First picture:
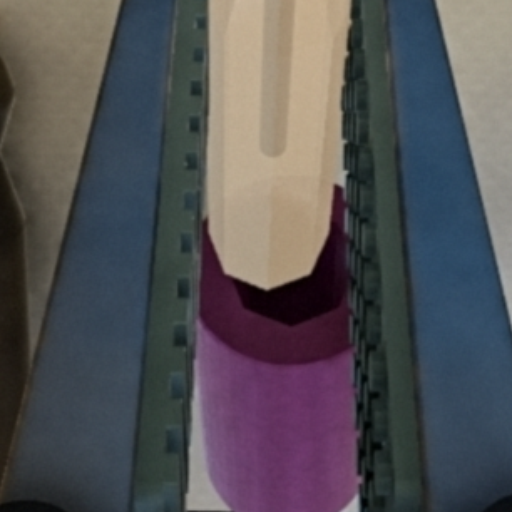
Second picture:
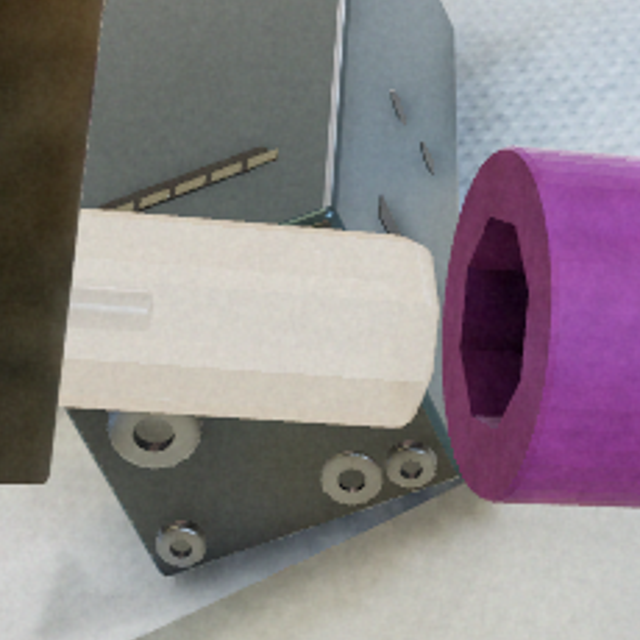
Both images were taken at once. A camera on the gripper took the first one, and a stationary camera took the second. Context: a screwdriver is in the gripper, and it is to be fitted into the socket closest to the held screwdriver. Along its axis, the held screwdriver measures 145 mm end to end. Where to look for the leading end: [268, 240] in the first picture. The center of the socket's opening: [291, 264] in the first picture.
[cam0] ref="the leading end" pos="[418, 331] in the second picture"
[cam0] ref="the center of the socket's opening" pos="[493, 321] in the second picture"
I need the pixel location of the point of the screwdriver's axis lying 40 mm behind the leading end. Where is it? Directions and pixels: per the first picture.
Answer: [277, 56]
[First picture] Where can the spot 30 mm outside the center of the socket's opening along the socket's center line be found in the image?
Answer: [293, 141]
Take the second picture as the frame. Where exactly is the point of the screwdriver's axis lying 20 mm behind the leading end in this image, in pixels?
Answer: [175, 313]
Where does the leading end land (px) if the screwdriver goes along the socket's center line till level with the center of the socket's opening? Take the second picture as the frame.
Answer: [503, 336]
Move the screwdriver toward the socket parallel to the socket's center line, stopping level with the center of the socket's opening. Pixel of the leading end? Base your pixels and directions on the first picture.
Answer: [268, 267]
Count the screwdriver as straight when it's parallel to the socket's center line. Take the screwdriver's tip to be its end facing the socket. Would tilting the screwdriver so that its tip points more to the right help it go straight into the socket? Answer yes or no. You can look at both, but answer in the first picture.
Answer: yes
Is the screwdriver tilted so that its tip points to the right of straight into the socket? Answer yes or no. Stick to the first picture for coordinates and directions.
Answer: no
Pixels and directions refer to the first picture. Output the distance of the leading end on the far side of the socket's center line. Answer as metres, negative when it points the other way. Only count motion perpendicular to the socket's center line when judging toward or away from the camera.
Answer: 0.000
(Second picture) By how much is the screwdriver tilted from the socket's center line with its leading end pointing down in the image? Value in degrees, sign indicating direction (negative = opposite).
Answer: +1
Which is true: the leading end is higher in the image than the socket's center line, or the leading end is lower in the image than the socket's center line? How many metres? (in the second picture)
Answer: lower, 0.001 m
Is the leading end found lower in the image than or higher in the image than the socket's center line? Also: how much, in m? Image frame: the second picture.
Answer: lower, 0.001 m
